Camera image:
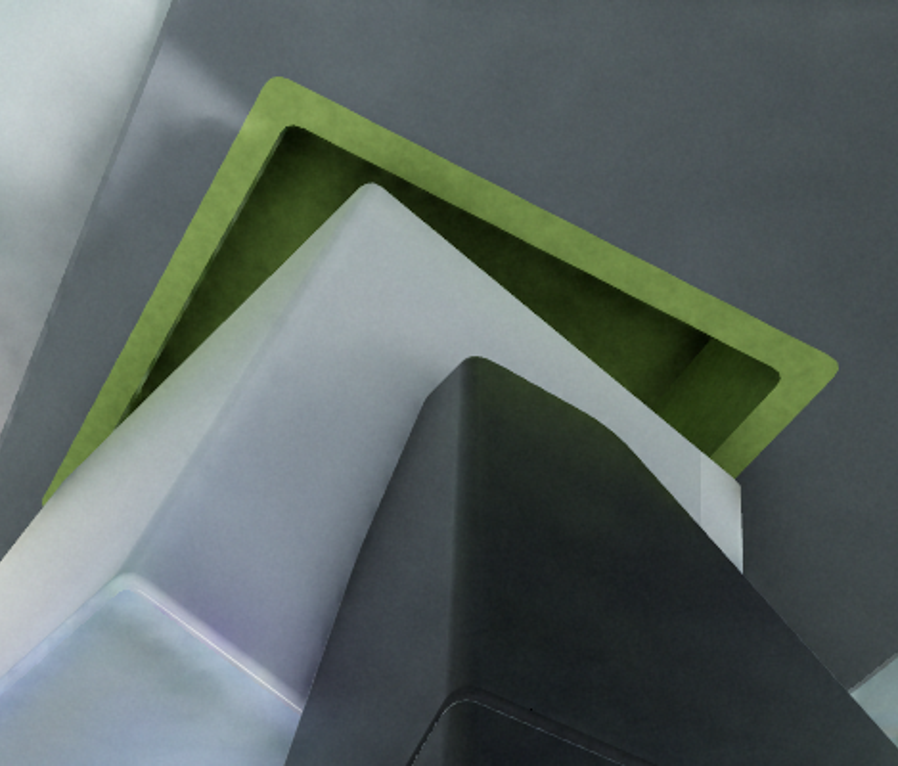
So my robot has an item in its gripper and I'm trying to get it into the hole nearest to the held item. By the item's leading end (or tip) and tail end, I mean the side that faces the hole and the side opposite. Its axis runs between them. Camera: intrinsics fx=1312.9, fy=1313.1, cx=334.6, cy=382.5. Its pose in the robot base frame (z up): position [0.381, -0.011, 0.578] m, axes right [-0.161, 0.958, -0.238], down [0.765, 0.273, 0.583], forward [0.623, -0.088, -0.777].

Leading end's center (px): (376, 484)
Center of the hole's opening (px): (387, 445)
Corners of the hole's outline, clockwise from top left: (271, 94), (785, 377), (476, 706), (77, 501)
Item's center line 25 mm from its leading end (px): (280, 725)
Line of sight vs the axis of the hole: 40.8 degrees
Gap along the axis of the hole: 4.6 mm
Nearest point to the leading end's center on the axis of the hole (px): (375, 484)
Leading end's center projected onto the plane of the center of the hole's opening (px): (389, 445)
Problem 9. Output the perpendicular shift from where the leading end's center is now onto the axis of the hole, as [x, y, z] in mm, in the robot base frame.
[0.0, -0.1, 0.0]
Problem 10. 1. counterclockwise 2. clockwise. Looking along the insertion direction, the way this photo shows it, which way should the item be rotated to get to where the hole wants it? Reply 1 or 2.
1
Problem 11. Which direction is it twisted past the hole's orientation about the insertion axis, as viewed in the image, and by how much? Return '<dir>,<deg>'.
clockwise,12.2
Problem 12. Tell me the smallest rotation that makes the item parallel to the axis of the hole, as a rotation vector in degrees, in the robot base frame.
[-2, 6, 0]
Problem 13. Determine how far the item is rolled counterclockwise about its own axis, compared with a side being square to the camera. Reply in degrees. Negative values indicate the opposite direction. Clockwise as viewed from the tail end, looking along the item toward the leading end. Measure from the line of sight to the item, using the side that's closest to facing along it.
-22.0
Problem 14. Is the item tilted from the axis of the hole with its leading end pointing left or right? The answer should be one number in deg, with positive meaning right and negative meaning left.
+2.0
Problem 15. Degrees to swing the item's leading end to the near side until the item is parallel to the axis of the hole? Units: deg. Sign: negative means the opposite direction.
+6.3
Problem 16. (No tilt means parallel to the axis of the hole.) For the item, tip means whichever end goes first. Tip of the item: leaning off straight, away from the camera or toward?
Away
